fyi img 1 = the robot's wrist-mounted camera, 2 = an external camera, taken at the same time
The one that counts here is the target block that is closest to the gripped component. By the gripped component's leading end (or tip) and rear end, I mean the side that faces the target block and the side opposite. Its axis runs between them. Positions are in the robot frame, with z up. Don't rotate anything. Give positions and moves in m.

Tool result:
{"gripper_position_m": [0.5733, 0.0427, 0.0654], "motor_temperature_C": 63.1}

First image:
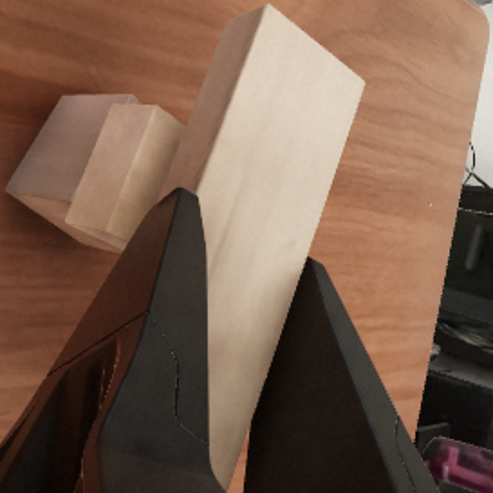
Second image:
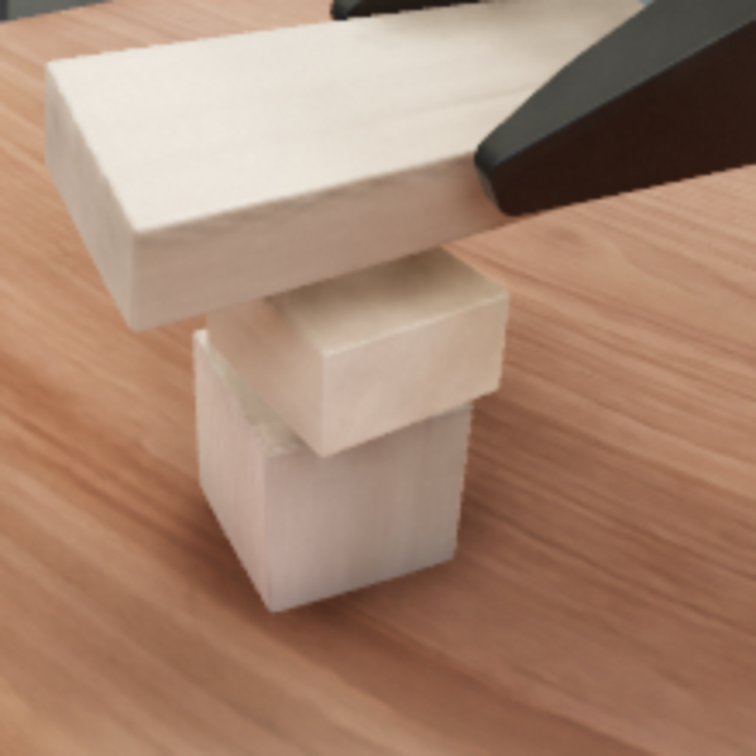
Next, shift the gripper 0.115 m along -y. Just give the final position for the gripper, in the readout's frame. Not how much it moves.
[0.5733, -0.0723, 0.0654]
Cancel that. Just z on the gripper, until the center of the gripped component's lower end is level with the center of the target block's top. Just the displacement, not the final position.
[0.0000, 0.0000, -0.0114]
